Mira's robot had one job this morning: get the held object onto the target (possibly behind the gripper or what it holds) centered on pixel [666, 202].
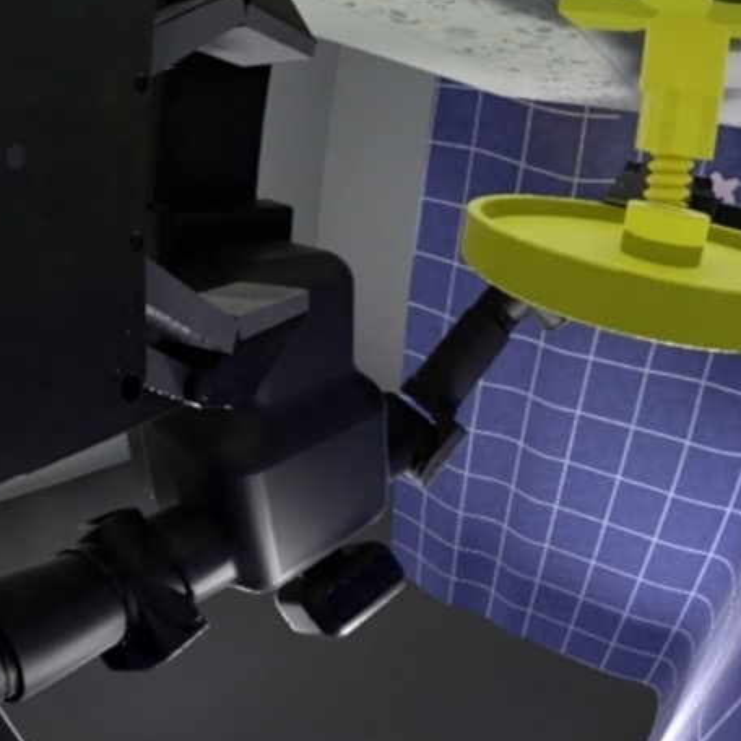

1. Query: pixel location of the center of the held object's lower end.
(669, 208)

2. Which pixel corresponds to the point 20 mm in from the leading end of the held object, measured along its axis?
(661, 248)

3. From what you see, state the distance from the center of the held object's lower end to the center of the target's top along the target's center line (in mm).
2.8 mm

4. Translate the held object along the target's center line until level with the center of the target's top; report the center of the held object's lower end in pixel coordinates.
(670, 203)

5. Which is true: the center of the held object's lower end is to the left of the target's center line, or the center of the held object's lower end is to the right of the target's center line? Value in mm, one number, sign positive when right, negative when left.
+1.8

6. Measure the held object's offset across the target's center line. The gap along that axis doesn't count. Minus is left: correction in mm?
-1.8 mm

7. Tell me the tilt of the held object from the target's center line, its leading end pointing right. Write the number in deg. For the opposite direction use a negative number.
+1.5

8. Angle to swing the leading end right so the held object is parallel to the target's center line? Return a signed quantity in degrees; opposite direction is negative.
-1.5
